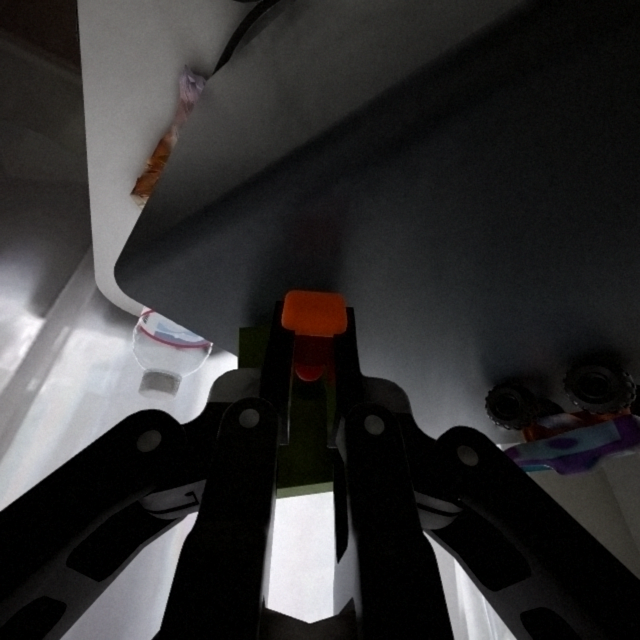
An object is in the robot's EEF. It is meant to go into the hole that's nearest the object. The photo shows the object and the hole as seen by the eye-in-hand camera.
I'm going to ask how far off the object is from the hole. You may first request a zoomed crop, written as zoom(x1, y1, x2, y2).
zoom(220, 280, 420, 480)
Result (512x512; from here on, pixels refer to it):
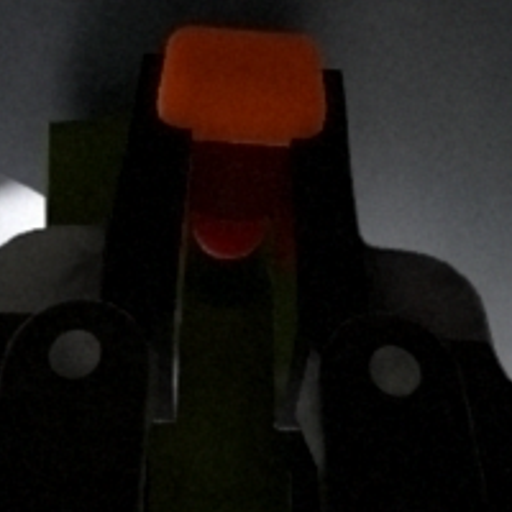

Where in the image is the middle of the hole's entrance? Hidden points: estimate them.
[228, 251]

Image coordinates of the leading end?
[226, 247]

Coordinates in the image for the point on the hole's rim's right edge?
[285, 258]

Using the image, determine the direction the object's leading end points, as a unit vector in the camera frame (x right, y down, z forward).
[-0.09, 0.82, 0.57]

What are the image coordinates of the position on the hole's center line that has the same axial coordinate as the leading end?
[230, 228]

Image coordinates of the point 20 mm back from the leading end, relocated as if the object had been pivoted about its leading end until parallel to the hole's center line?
[234, 180]

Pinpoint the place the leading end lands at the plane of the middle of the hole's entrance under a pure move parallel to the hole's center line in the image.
[224, 270]

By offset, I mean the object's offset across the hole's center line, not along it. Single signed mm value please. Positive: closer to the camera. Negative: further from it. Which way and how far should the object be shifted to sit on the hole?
-2.9

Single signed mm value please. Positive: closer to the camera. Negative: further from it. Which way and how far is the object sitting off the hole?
2.9

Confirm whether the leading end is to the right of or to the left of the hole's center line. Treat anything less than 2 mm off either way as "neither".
neither

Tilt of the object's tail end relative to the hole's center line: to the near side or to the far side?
far side
